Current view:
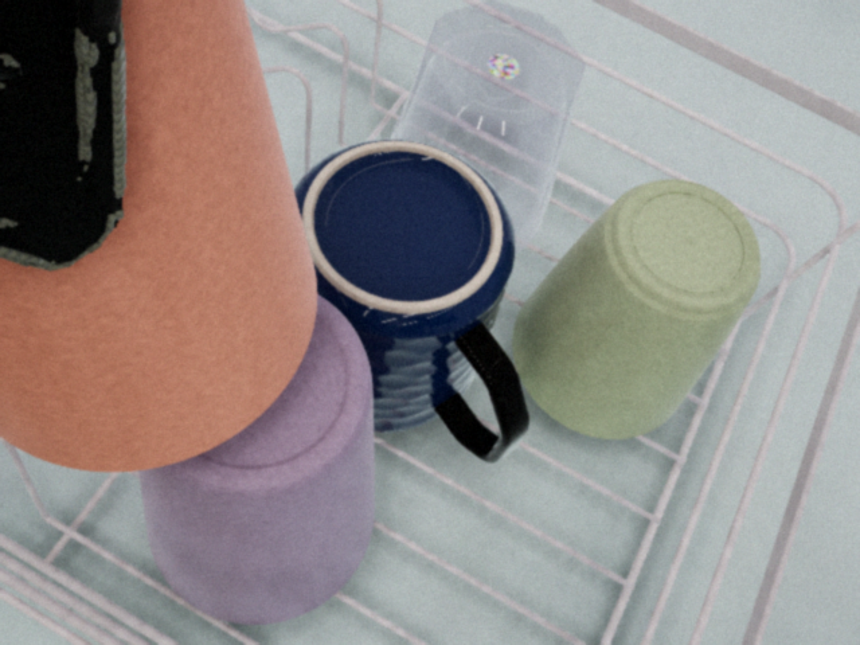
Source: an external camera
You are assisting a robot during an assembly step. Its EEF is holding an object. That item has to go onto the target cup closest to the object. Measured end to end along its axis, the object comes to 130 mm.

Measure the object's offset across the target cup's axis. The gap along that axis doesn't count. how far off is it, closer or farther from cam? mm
farther, 21 mm
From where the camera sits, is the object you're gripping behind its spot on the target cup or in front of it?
Behind
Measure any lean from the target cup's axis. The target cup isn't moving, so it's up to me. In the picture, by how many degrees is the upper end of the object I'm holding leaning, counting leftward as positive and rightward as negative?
4°
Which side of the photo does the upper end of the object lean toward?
The left.
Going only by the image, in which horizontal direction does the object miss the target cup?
Leftward
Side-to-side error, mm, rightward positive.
-24 mm
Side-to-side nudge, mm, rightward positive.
24 mm
